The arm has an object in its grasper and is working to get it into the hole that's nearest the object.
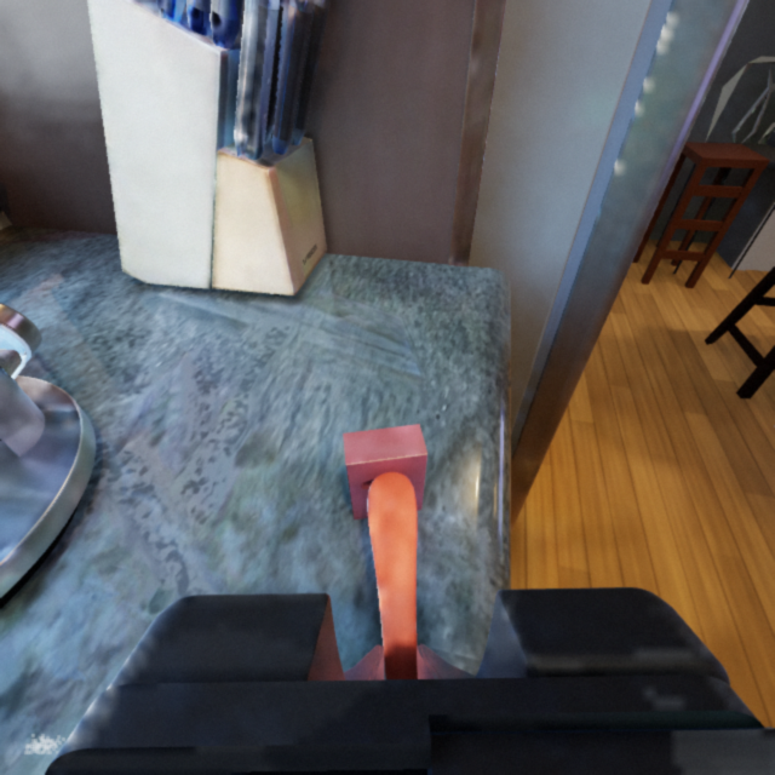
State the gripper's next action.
Swing the object's rear end 6 degrees right and 6 degrees toward the camera, pivoting on its leading end. Move the object 0.0039 m left and 0.0063 m away from the camera. Then push it straight in.
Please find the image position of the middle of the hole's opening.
(384, 481)
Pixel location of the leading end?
(390, 473)
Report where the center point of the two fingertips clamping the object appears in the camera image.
(398, 656)
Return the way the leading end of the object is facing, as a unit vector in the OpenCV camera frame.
[-0.06, -0.76, 0.64]
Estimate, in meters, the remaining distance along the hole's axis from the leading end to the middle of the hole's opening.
0.0004 m
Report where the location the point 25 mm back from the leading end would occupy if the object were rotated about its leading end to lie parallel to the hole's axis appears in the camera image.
(399, 522)
